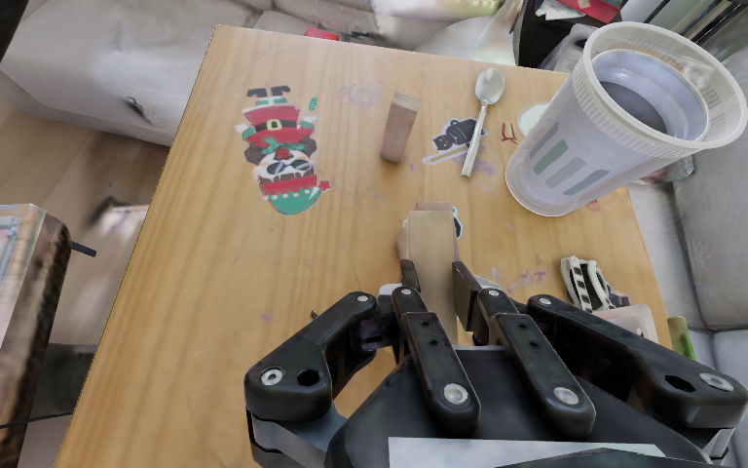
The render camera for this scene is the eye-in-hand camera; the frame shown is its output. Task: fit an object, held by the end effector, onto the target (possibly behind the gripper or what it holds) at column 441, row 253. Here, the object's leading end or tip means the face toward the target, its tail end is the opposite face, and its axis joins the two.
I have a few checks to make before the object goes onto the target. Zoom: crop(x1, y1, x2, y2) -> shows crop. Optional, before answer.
crop(300, 180, 580, 460)
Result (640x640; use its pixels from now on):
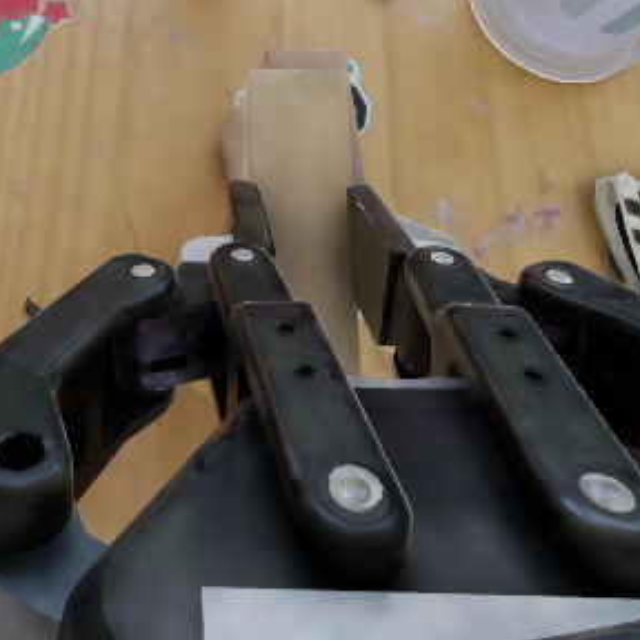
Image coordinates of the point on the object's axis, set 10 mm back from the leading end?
(298, 221)
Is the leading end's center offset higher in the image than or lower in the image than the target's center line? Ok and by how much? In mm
19.0 mm lower
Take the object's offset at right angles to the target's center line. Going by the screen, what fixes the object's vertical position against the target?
Bring it higher
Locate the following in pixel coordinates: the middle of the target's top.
(322, 167)
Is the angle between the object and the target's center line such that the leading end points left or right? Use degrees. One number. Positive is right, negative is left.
7
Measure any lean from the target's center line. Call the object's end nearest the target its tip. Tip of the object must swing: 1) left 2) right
1
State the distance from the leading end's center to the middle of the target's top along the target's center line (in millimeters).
7.7
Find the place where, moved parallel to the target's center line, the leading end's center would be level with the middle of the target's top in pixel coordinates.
(283, 233)
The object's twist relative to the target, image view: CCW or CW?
CW
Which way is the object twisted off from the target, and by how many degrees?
Clockwise, 4°
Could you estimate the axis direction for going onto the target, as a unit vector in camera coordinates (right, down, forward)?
[-0.11, 0.37, 0.92]
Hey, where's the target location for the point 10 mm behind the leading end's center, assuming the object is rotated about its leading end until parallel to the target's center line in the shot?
(303, 217)
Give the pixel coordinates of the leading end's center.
(291, 226)
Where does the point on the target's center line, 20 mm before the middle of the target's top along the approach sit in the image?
(348, 143)
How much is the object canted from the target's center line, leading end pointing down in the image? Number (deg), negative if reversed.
-7
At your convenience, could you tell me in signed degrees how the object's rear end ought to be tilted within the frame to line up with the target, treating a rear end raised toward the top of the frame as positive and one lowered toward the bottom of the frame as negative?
+7°
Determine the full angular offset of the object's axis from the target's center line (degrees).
10
